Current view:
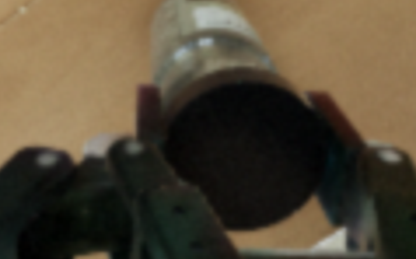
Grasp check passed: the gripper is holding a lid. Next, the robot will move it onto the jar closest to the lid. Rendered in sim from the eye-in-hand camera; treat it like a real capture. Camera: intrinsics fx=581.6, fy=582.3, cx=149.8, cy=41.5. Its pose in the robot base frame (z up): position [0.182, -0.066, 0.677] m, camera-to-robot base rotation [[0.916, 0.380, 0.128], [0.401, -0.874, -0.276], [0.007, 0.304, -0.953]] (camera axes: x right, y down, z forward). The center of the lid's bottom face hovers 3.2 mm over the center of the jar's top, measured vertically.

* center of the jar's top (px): (221, 119)
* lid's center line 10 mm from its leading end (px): (243, 159)
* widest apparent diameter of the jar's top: 131 px
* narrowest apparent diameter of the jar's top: 118 px
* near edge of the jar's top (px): (203, 60)
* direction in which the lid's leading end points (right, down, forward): [-0.01, -0.31, 0.95]
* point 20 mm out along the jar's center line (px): (232, 155)
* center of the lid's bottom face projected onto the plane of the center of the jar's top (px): (235, 135)
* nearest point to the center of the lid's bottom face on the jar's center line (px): (223, 125)
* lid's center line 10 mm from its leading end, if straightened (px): (243, 159)
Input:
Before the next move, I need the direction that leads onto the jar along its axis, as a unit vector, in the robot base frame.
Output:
[0.00, 0.00, -1.00]
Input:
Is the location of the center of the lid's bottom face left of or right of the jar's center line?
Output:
right
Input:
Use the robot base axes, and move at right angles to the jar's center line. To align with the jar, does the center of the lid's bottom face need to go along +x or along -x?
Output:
-x
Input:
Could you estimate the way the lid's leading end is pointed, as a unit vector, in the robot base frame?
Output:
[-0.01, 0.00, -1.00]
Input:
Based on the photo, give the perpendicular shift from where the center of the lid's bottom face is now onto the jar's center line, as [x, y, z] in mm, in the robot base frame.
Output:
[-5.6, 2.8, 0.0]
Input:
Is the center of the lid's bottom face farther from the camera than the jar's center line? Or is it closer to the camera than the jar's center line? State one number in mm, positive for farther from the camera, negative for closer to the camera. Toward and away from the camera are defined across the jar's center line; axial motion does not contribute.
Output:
5.8
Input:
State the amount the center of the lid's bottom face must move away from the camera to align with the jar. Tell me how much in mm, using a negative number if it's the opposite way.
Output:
-5.8
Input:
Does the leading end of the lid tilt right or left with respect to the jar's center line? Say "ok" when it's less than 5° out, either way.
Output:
ok
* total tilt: 0°
